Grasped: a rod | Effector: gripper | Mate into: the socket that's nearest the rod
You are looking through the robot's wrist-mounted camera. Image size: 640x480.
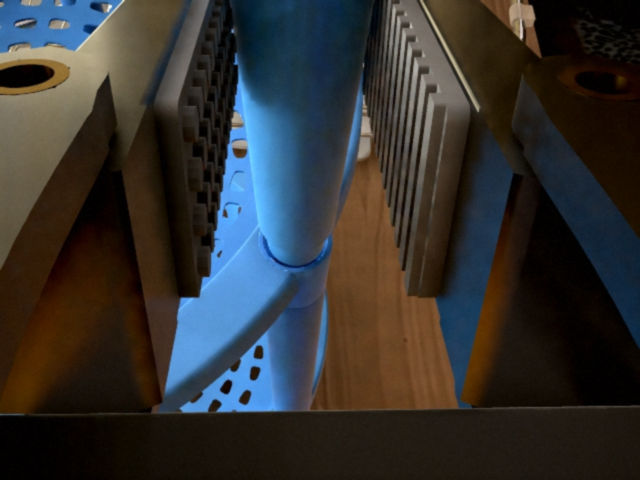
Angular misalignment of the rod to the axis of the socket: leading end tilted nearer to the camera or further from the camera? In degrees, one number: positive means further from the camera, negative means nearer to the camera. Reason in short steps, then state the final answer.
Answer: If it were straight, the rod would be seen about 28° from end-on
It's seen about 20° from end-on
Its rear end leans 28 - 20 = 8° nearer to the camera, so its leading end points further from the camera
Final answer: +8
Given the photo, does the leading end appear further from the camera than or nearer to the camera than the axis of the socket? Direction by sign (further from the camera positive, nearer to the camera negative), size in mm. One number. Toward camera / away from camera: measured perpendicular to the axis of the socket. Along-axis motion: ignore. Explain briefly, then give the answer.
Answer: Leading end at x=295, y=239, socket at x=295, y=238
Gap along the axis ≈ 3.1 mm
Pushed straight in, it lands at x=295, y=243
Its miss has a component of 5.2 px nearer to the camera
Scale that way ≈ 2.89 px/mm
Offset = 5.2 / 2.89 = 1.8 mm
Final answer: -1.8
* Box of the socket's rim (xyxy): [263, 211, 327, 267]
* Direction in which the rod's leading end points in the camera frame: [-0.04, 0.34, 0.94]
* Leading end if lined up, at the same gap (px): x=295, y=233
